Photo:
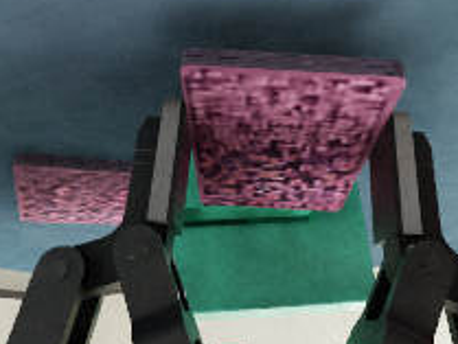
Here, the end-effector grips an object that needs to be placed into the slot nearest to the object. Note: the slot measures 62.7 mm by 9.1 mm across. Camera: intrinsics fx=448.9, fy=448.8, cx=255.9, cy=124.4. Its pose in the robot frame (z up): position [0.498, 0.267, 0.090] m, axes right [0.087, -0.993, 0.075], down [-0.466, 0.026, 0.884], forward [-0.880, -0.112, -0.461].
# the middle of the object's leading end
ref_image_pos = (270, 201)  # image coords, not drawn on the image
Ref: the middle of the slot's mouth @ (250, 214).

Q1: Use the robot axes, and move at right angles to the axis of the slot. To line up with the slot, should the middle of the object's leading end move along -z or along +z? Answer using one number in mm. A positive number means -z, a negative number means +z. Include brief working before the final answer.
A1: Move right ≈ -6.8 mm, along [0.00, -0.93, 0.36]
Move farther from the camera ≈ -4.3 mm, along [0.00, -0.36, -0.93]
z: -6.8 × 0.36 + -4.3 × -0.93 = 1.6 mm
Answer: -1.6
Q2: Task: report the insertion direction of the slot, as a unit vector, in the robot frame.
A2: [-1.00, 0.00, 0.00]
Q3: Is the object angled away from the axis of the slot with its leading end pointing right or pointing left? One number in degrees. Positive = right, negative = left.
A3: 4
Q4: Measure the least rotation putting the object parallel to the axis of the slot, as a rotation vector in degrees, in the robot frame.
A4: [0, -5, -2]
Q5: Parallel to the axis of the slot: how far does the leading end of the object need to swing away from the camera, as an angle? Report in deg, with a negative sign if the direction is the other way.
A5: 4
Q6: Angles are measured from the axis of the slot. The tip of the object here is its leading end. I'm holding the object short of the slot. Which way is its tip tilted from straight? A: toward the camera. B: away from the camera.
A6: A
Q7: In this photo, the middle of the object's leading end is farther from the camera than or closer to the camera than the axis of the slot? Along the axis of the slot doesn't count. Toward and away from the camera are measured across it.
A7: Farther
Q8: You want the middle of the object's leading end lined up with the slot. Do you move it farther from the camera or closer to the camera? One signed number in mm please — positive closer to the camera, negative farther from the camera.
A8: 4.3
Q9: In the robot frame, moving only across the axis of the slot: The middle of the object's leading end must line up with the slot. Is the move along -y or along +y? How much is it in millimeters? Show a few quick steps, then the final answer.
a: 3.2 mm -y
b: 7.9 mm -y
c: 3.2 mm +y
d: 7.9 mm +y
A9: Move right ≈ -6.8 mm, along [0.00, -0.93, 0.36]
Move farther from the camera ≈ -4.3 mm, along [0.00, -0.36, -0.93]
y: -6.8 × -0.93 + -4.3 × -0.36 = 7.9 mm
Answer: d
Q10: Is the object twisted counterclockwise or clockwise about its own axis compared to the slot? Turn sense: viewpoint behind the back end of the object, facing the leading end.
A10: Clockwise
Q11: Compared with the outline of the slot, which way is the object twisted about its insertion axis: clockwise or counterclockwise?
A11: It's twisted clockwise.
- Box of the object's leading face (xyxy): [201, 191, 338, 211]
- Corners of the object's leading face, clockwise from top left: (202, 191), (337, 198), (338, 211), (201, 204)
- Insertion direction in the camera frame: [-0.09, 0.47, 0.88]
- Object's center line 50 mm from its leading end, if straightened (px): (287, 153)
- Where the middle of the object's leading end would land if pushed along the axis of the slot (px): (267, 210)
